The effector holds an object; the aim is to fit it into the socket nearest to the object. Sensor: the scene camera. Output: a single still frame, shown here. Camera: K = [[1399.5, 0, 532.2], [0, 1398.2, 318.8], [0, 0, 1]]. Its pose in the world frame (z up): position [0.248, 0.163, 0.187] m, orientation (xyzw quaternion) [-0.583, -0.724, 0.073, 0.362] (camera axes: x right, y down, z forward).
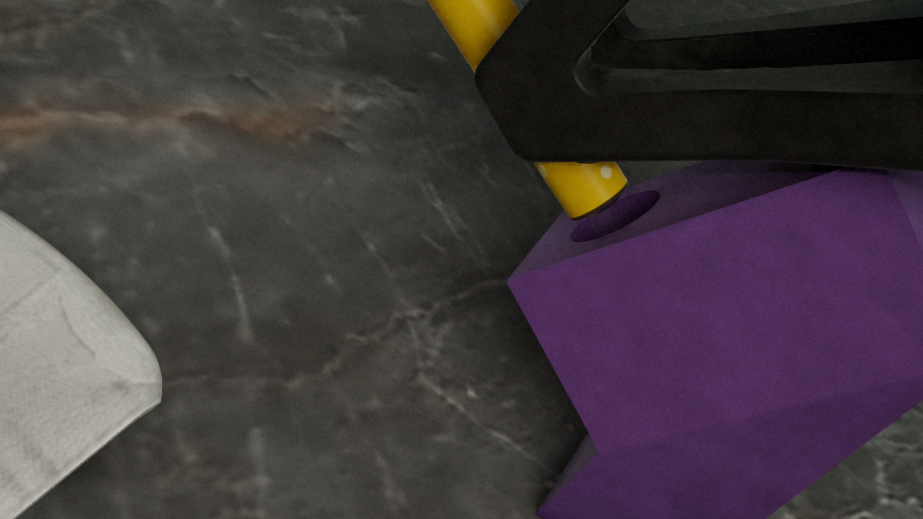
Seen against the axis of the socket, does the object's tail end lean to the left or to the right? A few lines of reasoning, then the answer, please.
Leading end at (602, 206)
30 mm back along its center line: (490, 31)
If it were straight, that would be at (508, 21)
The difference has a component of 21.1 px to the left
At about 7.12 px/mm, that's 21.1 / 7.12 = 3.0 mm
Its tail end leans asin(3.0 / 30) = 6° that way, so its leading end points to the right
Answer: Left
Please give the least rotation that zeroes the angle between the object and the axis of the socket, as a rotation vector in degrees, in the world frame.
[-6, 3, -1]
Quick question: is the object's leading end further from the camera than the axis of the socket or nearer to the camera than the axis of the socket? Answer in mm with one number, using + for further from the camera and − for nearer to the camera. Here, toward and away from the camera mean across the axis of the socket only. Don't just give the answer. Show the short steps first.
Leading end at (602, 206), socket at (614, 216)
Gap along the axis ≈ 3.1 mm
Pushed straight in, it lands at (612, 224)
Its miss has a component of 5.9 px nearer to the camera
Scale that way ≈ 1.82 px/mm
Offset = 5.9 / 1.82 = 3.2 mm
Answer: -3.2
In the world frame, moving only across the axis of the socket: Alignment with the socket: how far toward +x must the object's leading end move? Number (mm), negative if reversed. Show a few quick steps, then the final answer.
Move to the right ≈ 0.9 mm, along [-0.36, 0.63, 0.69]
Move further from the camera ≈ 3.2 mm, along [-0.82, 0.14, -0.56]
x: 0.9 × -0.36 + 3.2 × -0.82 = -2.9 mm
Answer: -2.9
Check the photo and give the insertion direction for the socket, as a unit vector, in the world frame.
[0.45, 0.76, -0.46]
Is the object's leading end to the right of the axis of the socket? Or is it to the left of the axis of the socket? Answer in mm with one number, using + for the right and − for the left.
-0.9
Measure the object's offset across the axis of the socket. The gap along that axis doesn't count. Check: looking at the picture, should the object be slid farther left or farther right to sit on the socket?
Farther right
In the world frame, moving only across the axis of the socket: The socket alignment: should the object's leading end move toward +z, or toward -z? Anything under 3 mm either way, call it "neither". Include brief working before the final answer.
Move to the right ≈ 0.9 mm, along [-0.36, 0.63, 0.69]
Move further from the camera ≈ 3.2 mm, along [-0.82, 0.14, -0.56]
z: 0.9 × 0.69 + 3.2 × -0.56 = -1.2 mm
Answer: neither
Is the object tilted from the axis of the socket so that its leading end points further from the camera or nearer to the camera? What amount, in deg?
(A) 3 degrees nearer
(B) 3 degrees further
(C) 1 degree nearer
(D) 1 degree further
A
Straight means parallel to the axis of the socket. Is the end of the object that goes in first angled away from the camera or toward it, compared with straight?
toward
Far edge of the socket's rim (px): (608, 204)
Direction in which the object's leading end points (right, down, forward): [0.54, 0.80, 0.24]
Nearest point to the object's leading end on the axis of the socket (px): (605, 198)
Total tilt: 7 degrees
